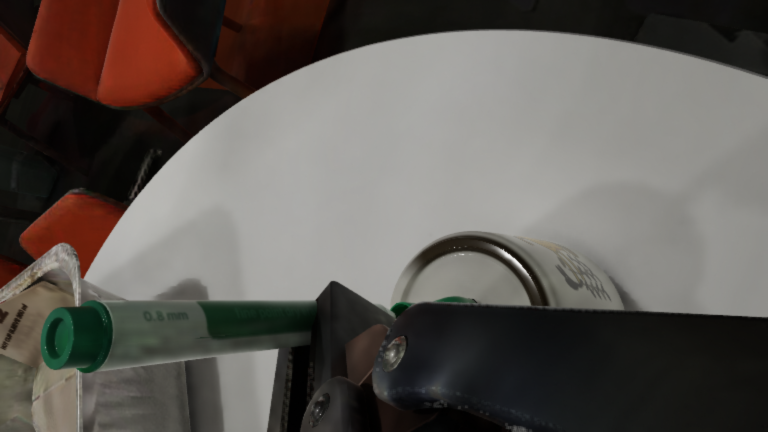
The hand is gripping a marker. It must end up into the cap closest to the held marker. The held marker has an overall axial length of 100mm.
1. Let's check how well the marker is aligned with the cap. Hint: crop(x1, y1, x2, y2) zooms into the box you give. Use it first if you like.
crop(350, 270, 450, 370)
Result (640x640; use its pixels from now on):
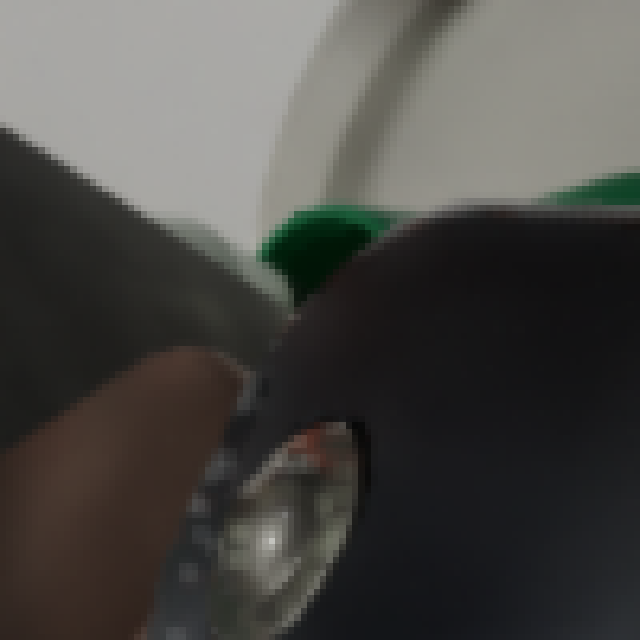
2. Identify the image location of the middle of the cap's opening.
x=326, y=313
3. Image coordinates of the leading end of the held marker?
x=315, y=297
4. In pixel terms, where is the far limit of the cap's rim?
x=247, y=308
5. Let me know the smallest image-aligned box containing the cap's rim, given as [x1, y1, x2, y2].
[248, 217, 407, 410]
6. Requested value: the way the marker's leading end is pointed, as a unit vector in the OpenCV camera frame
[0.50, 0.14, 0.85]
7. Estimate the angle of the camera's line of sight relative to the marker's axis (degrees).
28
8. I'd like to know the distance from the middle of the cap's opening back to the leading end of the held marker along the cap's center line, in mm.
1.9
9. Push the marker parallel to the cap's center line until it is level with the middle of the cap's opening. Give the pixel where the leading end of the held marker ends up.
x=336, y=298
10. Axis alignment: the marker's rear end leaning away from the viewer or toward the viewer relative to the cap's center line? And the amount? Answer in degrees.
Hard to tell from this view: somewhere between 12° toward and 18° away. I'd look again from closer, or from another side.
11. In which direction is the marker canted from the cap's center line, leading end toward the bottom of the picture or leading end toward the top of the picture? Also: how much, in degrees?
Unclear from this view: probably between 15° up and 14° down. I'd look again from closer, or from another side.
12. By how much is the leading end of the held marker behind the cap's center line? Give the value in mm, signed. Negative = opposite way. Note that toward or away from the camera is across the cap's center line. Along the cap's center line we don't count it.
-0.5
